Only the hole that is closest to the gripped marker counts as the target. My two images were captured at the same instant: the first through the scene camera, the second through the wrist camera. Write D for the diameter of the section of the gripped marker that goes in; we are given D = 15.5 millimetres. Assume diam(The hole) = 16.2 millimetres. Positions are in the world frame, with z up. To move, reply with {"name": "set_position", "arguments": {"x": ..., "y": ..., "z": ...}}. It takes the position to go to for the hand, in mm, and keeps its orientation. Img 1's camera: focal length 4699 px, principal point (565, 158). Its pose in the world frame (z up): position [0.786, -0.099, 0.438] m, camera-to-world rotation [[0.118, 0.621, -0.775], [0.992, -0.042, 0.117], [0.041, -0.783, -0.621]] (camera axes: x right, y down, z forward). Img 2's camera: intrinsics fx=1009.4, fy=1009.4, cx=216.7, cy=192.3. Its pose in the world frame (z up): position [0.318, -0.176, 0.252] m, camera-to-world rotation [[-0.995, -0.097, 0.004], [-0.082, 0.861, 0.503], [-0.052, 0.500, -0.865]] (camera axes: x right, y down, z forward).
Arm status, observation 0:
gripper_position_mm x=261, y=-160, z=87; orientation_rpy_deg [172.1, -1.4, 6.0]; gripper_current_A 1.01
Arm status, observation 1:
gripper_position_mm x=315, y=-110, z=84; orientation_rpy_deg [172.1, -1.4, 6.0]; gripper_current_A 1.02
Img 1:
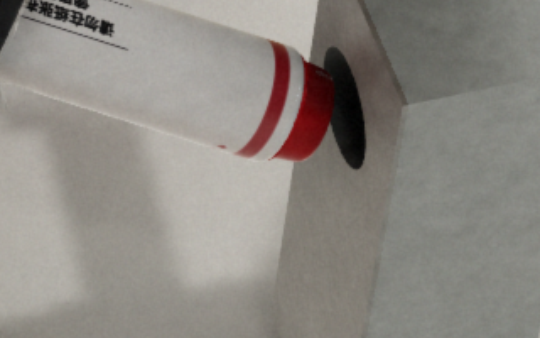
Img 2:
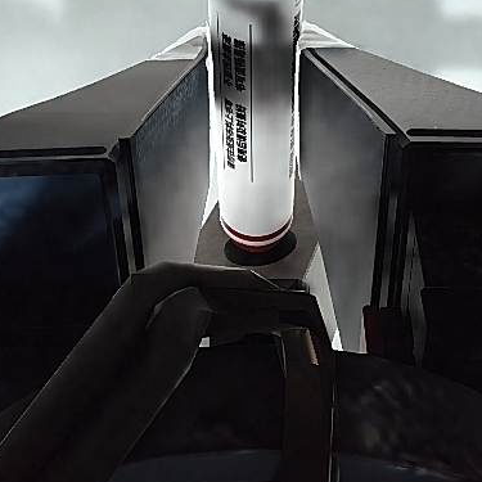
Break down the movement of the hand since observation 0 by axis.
x=54, y=50, z=-3

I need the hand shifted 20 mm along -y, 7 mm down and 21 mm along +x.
{"name": "set_position", "arguments": {"x": 336, "y": -130, "z": 77}}

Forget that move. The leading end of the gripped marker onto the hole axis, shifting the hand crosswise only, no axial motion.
{"name": "set_position", "arguments": {"x": 315, "y": -110, "z": 84}}
